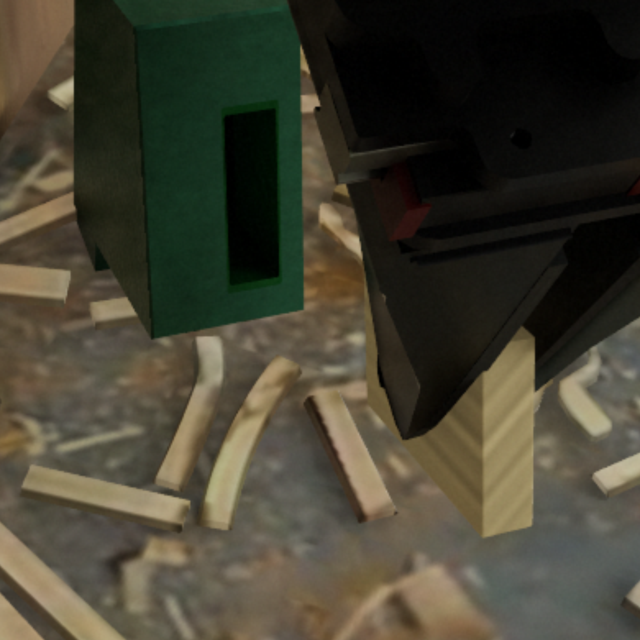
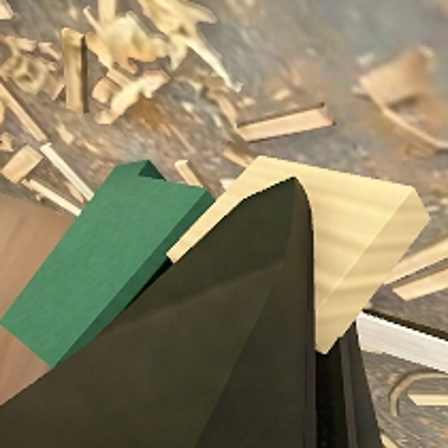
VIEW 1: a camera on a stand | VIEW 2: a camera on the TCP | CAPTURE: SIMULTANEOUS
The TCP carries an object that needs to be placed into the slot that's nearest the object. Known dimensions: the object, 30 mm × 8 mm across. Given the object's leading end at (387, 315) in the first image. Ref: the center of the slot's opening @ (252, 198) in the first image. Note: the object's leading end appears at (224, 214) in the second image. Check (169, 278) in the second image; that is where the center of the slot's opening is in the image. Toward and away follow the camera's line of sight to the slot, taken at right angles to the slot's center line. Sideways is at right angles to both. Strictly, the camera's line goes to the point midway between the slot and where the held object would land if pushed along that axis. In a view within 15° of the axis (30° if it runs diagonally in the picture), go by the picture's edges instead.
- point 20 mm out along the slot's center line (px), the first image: (294, 253)
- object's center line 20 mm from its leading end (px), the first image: (438, 367)
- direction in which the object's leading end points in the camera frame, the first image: [-0.38, -0.36, 0.86]
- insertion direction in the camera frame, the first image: [-0.38, -0.43, 0.82]
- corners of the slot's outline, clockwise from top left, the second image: (198, 221), (216, 243), (139, 339), (116, 317)
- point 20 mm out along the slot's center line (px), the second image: (216, 297)
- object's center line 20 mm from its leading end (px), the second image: (280, 235)
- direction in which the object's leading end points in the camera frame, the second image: [-0.59, -0.13, 0.79]
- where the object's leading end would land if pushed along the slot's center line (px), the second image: (168, 202)
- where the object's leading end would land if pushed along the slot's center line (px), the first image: (336, 251)
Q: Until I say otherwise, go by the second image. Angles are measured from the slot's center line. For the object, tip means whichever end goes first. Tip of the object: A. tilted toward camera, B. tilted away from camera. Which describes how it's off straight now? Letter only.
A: B
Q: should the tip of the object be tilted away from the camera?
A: no
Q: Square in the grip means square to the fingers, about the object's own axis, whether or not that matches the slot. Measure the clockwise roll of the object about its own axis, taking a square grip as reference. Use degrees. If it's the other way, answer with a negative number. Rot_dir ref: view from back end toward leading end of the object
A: 0.2
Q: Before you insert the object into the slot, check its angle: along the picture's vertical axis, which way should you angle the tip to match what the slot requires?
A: Down
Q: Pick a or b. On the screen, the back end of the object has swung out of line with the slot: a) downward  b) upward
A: a
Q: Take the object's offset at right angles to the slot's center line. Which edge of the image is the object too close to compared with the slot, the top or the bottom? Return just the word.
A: top
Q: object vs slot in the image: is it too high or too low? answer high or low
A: high
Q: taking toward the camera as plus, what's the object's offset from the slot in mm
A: +7.4 mm
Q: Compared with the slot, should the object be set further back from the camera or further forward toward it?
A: Further back
